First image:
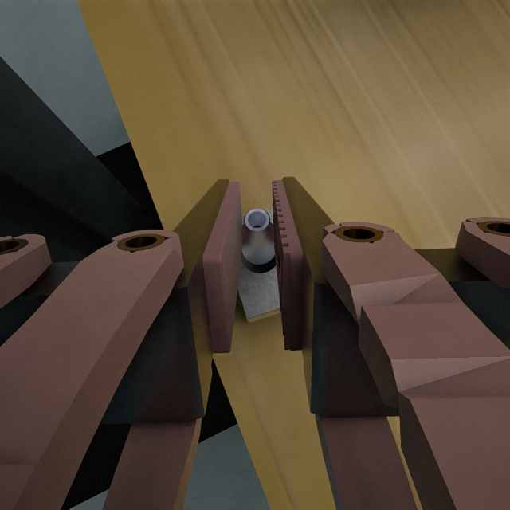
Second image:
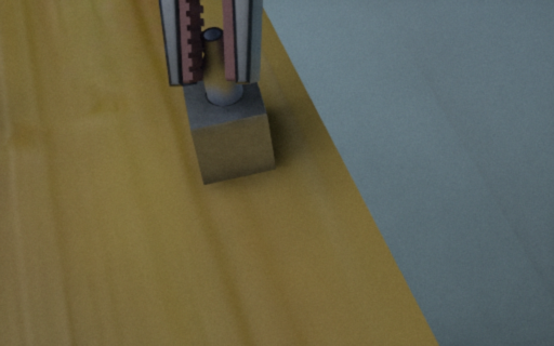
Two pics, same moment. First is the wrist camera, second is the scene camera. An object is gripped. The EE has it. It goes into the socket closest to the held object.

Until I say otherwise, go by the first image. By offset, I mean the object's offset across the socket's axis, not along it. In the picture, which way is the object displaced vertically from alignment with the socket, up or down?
Up

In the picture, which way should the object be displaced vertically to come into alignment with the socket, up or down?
Down

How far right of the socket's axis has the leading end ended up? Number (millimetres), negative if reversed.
-0.3

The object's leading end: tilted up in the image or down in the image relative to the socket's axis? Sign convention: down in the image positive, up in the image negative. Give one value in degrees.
4

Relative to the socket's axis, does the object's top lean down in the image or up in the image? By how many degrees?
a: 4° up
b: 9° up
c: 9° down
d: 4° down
a

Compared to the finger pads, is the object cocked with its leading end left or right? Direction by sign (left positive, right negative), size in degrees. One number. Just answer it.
0
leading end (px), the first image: [259, 248]
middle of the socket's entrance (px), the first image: [259, 253]
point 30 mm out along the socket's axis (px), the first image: [258, 227]
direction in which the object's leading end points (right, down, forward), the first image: [0.04, 0.30, 0.95]
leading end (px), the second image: [225, 93]
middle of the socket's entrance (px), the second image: [225, 92]
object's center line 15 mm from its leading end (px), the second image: [217, 58]
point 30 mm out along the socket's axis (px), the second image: [210, 16]
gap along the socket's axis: 1.1 mm
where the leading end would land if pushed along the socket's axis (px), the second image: [225, 95]
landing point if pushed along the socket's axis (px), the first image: [259, 249]

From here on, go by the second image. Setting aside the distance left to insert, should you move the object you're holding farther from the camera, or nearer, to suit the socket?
Farther
